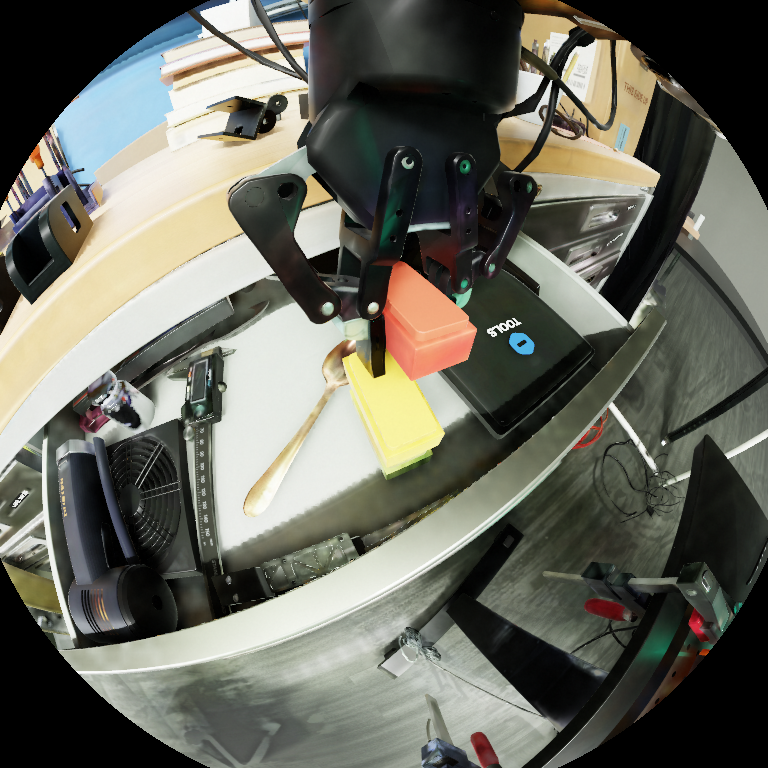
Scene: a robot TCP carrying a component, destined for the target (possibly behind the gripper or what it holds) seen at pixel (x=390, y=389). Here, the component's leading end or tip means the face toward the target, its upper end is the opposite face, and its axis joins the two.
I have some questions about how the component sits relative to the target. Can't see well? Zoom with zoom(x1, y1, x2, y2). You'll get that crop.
zoom(270, 220, 550, 500)
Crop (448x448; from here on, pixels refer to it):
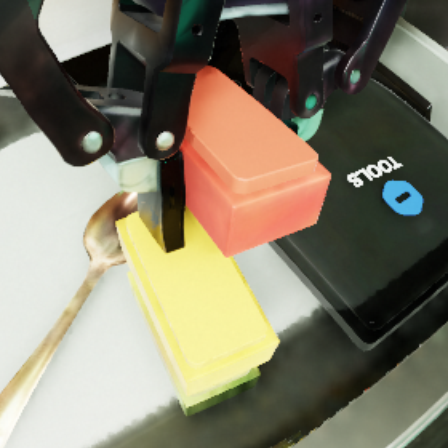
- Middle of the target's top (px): (192, 270)
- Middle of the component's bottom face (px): (217, 174)
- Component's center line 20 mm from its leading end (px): (222, 122)
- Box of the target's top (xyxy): [121, 190, 273, 368]
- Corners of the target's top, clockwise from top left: (121, 216), (194, 190), (273, 333), (190, 368)
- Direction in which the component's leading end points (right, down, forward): [-0.04, 0.65, 0.76]
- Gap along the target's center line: 16.8 mm
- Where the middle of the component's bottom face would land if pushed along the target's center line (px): (214, 206)
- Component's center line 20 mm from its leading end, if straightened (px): (221, 130)
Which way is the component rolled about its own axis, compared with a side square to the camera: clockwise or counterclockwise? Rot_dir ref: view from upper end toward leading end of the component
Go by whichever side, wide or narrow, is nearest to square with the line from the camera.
Counterclockwise
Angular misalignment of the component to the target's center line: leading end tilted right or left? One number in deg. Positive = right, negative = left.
-1
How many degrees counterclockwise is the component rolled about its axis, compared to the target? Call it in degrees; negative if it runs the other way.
4
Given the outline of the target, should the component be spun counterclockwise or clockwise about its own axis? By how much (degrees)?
Clockwise, 4°
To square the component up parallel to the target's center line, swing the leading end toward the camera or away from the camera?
Away
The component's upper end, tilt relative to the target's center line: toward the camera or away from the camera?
Away
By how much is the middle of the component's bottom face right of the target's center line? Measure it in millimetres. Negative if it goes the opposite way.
5.9
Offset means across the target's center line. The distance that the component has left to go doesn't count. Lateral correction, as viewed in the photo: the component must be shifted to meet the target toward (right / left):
Left
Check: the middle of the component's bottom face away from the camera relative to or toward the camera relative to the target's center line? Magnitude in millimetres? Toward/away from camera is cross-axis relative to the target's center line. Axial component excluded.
Away, 26.2 mm
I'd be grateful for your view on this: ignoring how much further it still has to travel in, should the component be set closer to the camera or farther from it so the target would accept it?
closer
